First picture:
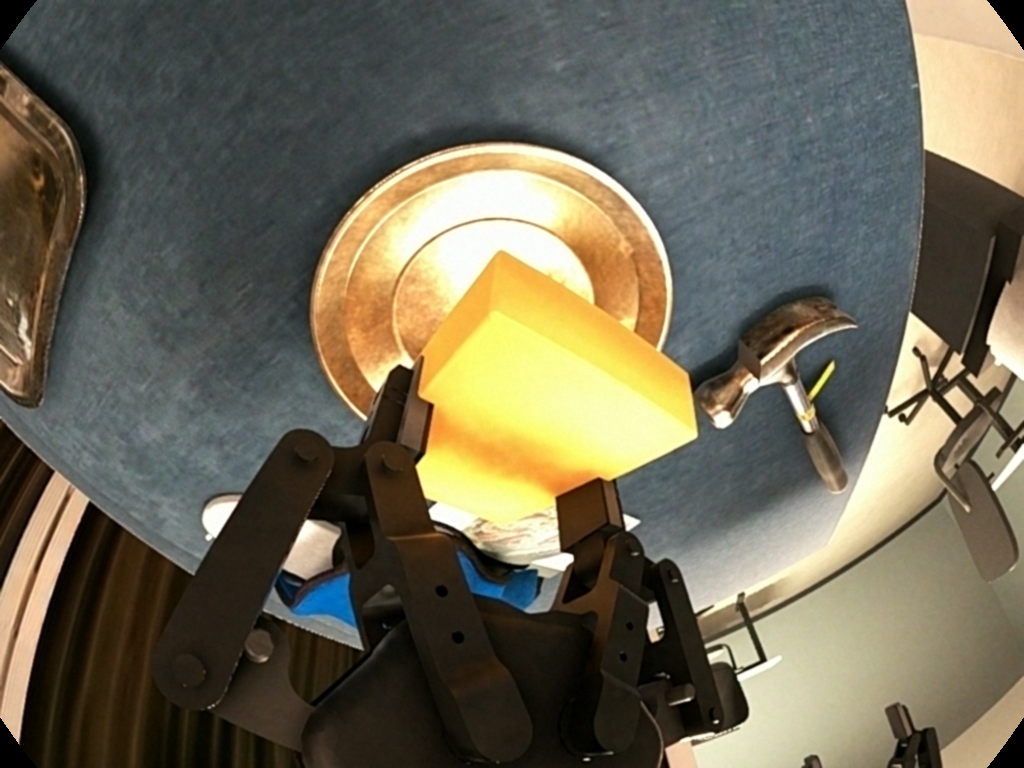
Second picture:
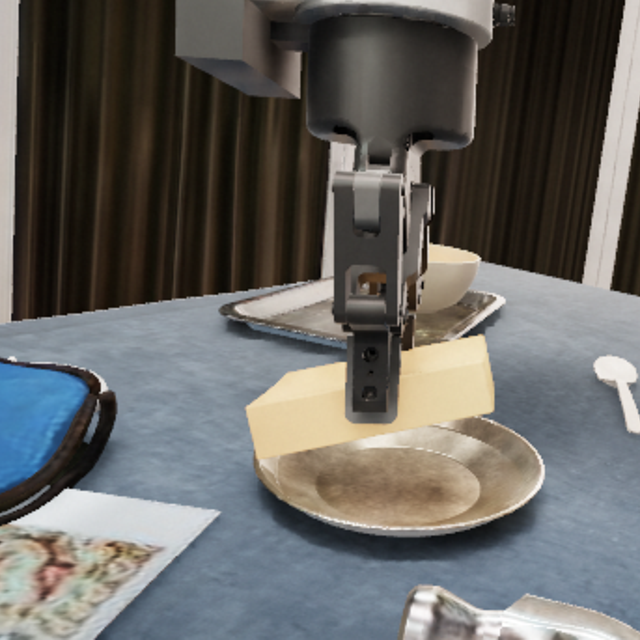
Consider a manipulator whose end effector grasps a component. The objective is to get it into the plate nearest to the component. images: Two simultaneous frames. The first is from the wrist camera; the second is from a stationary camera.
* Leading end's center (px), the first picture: (508, 401)
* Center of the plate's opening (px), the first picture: (499, 337)
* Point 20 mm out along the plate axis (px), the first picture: (506, 370)
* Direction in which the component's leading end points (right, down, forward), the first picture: [0.12, -0.77, 0.62]
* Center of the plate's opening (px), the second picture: (405, 453)
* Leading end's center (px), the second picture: (387, 414)
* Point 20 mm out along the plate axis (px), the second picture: (409, 414)
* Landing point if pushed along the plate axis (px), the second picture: (382, 457)
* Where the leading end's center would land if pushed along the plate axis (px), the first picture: (500, 363)

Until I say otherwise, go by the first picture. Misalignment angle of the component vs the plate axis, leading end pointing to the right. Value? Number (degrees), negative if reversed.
16

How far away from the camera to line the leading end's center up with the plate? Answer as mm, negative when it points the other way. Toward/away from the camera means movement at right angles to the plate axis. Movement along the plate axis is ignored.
-12.1

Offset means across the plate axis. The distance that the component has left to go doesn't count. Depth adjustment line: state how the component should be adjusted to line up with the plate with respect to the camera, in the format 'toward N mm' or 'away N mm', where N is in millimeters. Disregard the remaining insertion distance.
toward 12.1 mm

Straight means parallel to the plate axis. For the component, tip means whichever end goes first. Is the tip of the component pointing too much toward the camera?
Yes

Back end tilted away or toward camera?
away

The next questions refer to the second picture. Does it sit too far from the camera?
No.

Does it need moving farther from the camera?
Yes.

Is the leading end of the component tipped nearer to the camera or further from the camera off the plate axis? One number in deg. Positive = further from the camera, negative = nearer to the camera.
-7

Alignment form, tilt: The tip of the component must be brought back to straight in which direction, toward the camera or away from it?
The tip must be brought back 7° away from the camera.
